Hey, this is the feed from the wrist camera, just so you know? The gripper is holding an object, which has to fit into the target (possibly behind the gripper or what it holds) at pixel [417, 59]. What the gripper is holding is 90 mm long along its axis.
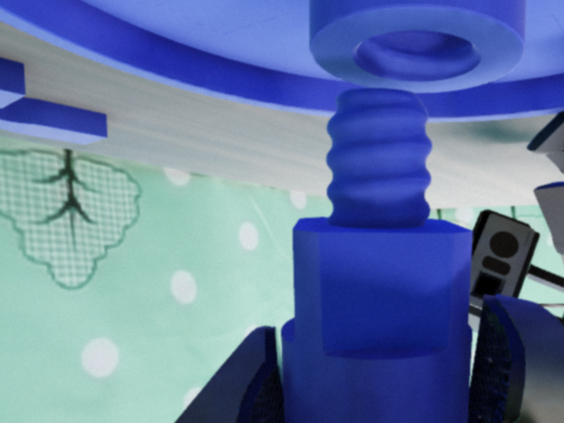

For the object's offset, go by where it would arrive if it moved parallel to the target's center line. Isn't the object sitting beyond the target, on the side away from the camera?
No

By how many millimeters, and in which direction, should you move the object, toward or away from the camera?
1.9 mm away from the camera

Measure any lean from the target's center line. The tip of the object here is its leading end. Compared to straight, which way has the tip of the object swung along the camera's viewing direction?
Toward the camera

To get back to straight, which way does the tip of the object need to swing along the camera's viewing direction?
Away from the camera

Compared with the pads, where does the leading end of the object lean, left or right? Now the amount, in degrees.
1 degree right

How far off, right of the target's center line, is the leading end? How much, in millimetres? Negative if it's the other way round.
-7.7

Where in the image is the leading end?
[379, 94]

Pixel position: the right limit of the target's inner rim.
[480, 61]

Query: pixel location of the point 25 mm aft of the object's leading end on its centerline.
[378, 218]

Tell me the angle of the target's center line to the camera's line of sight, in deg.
69

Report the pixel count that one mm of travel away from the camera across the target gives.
1.9

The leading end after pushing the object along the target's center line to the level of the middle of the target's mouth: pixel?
[379, 55]
